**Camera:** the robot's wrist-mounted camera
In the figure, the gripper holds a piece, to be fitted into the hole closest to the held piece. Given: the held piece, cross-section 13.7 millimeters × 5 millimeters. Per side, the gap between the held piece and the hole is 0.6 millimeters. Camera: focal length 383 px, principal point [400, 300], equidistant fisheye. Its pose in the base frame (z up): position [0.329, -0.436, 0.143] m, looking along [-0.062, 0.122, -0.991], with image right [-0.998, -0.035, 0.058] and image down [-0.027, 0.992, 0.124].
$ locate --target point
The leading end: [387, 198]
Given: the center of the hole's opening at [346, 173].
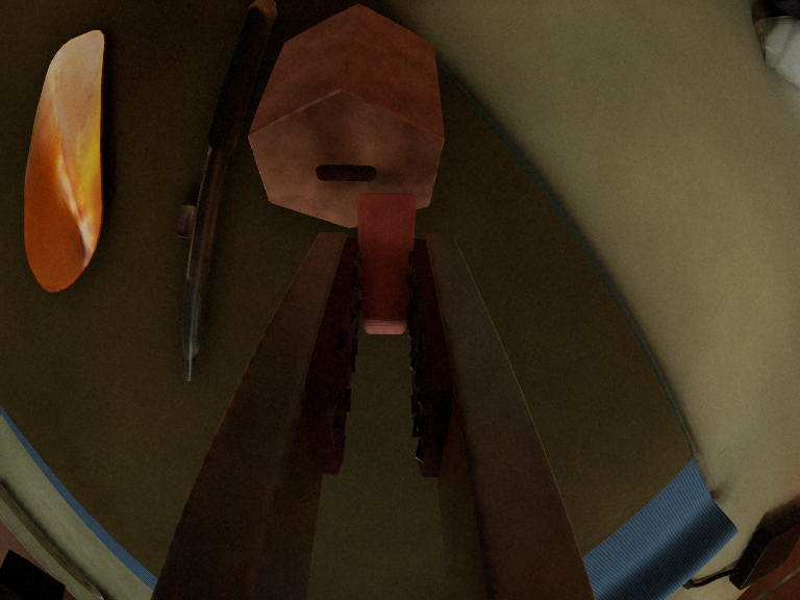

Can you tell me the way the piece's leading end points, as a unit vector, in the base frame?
[0.00, -0.79, -0.62]
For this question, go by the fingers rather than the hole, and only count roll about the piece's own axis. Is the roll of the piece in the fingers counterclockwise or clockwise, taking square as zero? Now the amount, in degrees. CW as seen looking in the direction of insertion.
0.2° counterclockwise
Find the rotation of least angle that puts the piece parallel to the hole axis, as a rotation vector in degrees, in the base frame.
[-9, 0, 0]
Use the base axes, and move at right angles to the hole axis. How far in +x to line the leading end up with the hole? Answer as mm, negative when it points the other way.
10
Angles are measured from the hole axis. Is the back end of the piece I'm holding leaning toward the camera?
Yes.
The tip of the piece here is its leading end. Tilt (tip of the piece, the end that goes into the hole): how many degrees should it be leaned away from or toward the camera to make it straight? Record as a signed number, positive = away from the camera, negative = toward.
-8.7°
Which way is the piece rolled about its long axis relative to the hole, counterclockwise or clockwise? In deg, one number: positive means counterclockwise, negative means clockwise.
2.4
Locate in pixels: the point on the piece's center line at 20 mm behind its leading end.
[385, 267]
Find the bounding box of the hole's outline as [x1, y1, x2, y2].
[315, 164, 376, 181]
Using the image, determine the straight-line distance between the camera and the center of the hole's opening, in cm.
9.5 cm
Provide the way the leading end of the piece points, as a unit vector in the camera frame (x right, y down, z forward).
[-0.01, -0.86, 0.51]
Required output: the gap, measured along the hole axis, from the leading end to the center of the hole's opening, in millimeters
8
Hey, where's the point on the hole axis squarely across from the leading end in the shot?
[343, 198]
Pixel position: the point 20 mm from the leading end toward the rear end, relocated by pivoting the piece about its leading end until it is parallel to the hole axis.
[385, 275]
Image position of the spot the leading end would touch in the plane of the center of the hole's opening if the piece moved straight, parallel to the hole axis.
[387, 172]
